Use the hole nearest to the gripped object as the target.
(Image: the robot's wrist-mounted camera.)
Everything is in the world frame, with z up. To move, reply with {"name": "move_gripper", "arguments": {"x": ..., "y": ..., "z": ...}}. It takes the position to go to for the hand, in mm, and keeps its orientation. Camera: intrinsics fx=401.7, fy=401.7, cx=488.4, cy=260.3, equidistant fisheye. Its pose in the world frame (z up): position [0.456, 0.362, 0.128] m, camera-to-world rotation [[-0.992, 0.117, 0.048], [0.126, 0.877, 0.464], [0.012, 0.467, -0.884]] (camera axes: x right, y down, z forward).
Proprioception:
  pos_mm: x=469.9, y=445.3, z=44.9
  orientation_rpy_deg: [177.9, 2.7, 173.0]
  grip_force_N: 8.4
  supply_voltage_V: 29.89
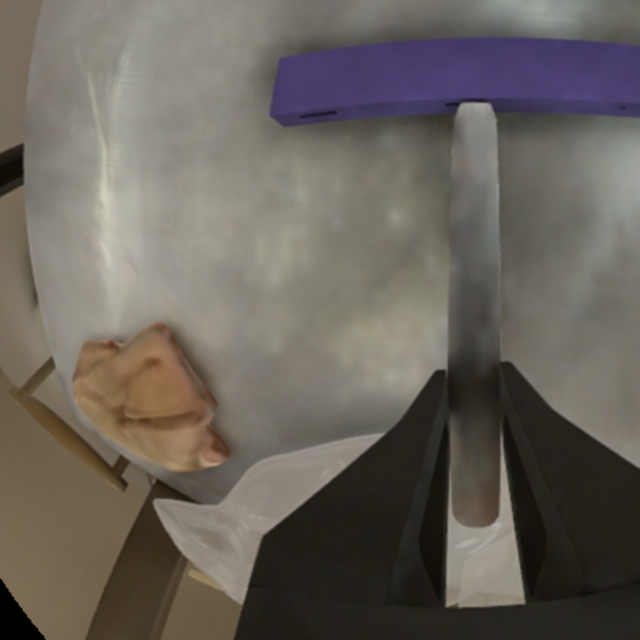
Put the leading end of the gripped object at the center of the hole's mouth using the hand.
{"name": "move_gripper", "arguments": {"x": 472.1, "y": 445.5, "z": 41.5}}
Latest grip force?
8.4 N
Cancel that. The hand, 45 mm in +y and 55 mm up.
{"name": "move_gripper", "arguments": {"x": 469.9, "y": 490.3, "z": 99.9}}
